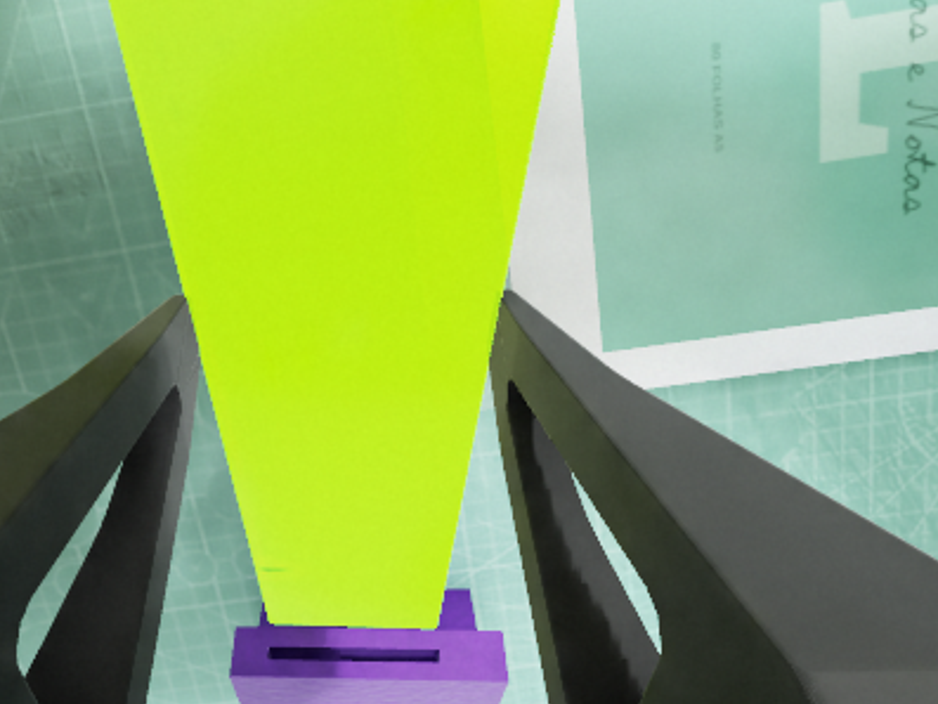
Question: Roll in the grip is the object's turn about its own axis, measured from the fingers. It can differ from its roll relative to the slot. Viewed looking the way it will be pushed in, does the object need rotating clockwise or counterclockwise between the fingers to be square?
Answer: counterclockwise

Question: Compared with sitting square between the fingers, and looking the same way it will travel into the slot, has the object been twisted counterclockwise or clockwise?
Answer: clockwise

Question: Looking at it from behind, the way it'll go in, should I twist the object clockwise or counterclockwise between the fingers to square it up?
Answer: counterclockwise

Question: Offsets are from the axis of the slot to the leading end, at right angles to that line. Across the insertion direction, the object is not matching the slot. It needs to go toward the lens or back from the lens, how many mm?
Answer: Toward the lens, 7.4 mm.

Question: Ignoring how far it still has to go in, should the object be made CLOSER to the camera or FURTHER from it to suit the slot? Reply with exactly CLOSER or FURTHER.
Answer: CLOSER

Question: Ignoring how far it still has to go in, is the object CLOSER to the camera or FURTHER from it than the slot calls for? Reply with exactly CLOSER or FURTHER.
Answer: FURTHER
